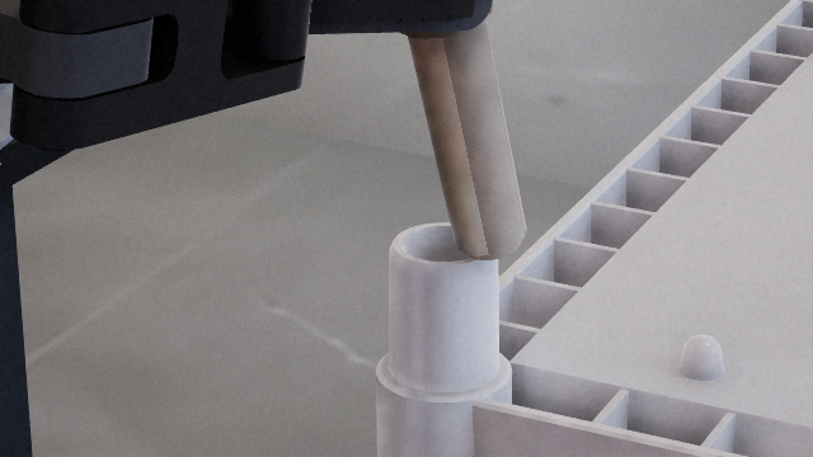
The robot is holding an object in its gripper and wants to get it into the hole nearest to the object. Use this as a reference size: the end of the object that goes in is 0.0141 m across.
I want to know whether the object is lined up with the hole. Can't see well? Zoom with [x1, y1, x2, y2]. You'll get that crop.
[240, 0, 690, 450]
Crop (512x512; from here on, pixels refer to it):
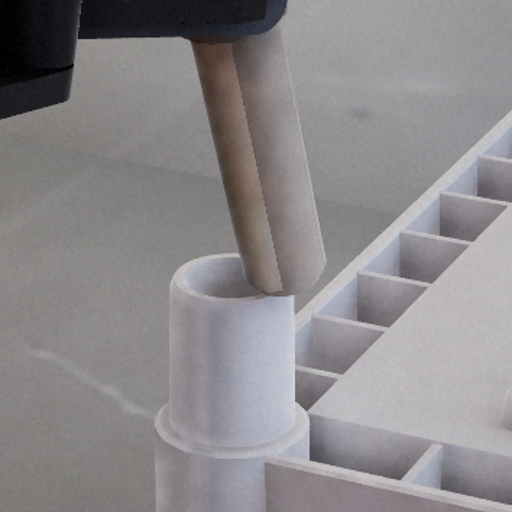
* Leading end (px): x=285, y=280
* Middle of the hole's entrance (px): x=231, y=277
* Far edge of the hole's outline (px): x=232, y=257
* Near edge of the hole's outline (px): x=231, y=297
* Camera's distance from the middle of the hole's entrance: 49.5 cm
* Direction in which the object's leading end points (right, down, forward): [0.19, 0.84, 0.52]
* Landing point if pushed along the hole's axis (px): x=285, y=292

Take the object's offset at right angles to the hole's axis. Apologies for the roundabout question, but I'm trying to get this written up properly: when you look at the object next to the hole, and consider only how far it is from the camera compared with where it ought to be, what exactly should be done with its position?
Move it farther from the camera

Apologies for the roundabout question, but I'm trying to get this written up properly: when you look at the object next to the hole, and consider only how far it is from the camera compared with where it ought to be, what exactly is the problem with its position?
It's too close to the camera

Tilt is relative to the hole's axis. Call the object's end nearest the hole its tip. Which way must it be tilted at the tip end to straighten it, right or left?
left

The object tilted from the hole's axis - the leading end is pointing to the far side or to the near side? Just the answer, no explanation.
Far side
